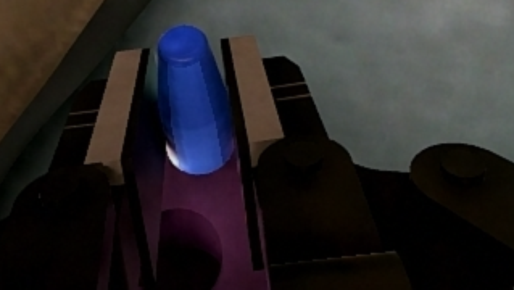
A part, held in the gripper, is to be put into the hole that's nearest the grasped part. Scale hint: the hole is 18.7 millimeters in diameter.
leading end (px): (200, 142)
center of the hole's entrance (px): (174, 256)
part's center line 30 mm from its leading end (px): (184, 54)

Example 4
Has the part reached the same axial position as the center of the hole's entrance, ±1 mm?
no
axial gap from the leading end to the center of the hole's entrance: 0.62 cm
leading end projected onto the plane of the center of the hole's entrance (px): (203, 157)
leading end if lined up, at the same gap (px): (169, 243)
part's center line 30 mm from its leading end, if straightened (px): (184, 55)

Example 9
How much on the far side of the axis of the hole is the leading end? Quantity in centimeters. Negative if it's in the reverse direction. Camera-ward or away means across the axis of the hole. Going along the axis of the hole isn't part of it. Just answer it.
1.81

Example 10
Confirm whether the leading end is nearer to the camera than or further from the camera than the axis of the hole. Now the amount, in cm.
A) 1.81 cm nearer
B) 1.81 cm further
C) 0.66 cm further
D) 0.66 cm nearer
B

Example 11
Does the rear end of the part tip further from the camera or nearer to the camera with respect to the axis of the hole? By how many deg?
0 deg

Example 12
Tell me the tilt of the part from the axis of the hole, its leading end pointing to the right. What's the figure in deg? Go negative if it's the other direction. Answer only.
0
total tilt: 0 deg
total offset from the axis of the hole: 2.09 cm
